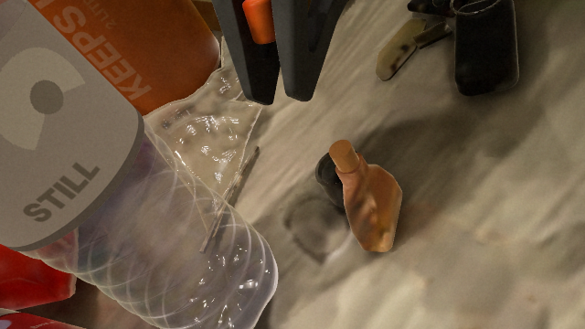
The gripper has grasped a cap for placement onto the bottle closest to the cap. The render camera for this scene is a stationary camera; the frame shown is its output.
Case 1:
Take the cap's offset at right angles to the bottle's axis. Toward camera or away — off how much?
9 mm away from the camera.
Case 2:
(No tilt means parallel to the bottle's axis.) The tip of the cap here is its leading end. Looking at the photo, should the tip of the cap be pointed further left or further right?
It should be pointed further right.
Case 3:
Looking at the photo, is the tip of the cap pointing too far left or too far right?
It's pointing too far left.
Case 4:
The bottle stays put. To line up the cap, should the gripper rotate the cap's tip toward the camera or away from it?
Rotate the tip 12° away from the camera.
